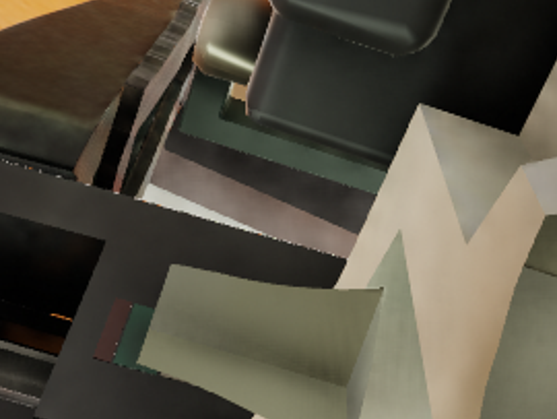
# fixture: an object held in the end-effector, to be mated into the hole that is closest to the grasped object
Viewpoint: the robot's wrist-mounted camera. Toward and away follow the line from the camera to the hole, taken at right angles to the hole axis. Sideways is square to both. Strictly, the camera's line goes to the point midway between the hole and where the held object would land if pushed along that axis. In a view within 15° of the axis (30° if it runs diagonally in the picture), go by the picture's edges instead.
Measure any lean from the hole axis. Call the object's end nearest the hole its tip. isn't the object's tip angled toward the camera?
yes

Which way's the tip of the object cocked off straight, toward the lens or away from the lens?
Toward

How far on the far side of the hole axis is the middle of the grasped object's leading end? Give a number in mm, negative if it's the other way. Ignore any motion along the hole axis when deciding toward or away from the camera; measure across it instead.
-0.6

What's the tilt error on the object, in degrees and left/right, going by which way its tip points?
12° right

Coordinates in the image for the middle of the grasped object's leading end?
(334, 161)

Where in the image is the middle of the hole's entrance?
(313, 186)

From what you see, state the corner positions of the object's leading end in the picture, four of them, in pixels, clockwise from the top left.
(190, 95), (477, 188), (484, 231), (176, 132)

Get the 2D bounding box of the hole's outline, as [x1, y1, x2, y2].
[162, 100, 446, 273]

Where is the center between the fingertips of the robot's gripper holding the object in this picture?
(391, 29)

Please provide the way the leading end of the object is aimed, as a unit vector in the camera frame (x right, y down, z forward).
[-0.29, 0.78, 0.56]

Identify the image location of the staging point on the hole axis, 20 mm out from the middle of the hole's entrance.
(354, 138)

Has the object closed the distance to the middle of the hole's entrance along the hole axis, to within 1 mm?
no

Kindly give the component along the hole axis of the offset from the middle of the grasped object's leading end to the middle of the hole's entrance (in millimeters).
11.4

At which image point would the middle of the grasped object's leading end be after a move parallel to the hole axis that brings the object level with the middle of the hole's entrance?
(311, 187)
